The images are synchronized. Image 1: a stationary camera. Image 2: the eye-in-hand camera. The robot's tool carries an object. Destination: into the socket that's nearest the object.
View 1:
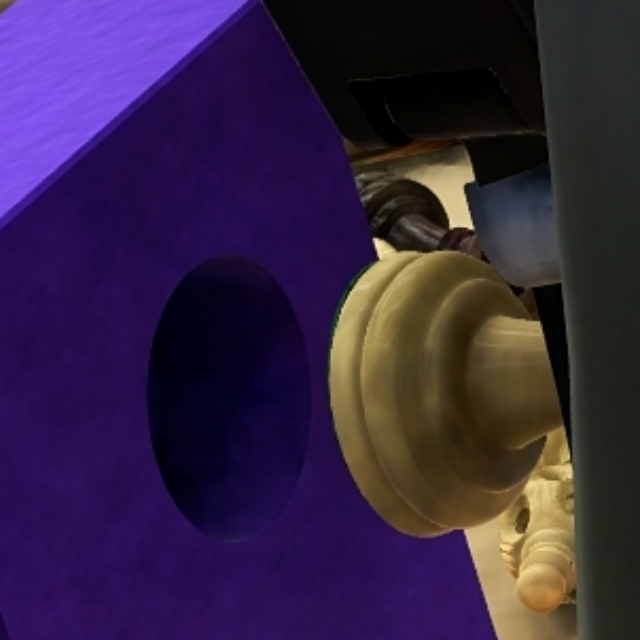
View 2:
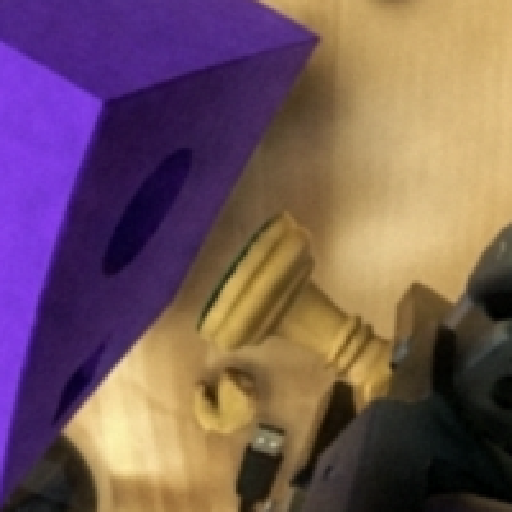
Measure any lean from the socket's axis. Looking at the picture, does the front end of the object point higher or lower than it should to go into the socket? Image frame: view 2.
higher
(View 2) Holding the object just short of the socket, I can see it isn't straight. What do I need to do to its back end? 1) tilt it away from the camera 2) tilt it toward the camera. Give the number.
1
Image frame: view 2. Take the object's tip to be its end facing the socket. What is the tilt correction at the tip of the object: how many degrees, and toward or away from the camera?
5° toward the camera
